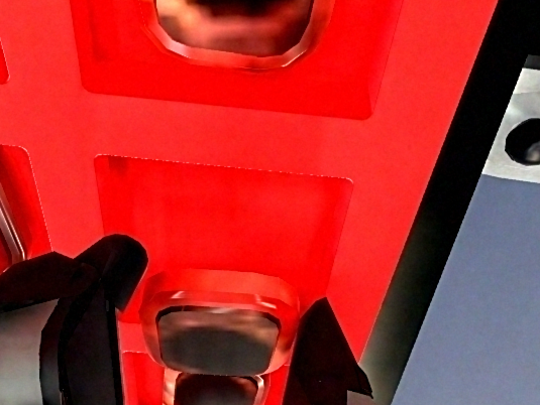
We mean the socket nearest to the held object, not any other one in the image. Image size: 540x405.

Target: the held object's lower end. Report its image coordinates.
[219, 308]

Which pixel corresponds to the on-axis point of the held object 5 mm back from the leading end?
[218, 328]

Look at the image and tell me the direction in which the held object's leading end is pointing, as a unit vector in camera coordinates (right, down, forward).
[0.06, -0.91, 0.41]

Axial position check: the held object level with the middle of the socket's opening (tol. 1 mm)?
no

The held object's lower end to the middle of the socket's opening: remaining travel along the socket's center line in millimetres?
11.5 mm

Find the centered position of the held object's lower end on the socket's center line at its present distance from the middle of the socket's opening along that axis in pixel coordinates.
[216, 299]

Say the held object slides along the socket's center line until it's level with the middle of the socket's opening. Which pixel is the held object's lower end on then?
[222, 271]

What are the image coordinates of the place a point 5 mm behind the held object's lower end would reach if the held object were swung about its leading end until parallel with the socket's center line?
[218, 326]

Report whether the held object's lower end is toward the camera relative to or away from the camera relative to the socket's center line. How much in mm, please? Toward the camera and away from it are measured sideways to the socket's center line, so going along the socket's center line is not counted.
3.1 mm away

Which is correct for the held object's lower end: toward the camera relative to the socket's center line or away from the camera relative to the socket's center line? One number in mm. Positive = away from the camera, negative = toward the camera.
3.1

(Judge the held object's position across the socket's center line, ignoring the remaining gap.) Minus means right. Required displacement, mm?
0.8 mm

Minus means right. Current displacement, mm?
-0.8 mm

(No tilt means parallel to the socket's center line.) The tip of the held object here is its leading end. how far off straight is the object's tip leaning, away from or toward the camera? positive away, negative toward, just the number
-12.5°

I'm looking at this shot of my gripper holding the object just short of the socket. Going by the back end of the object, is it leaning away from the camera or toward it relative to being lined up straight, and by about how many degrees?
Away from the camera, 12.5°
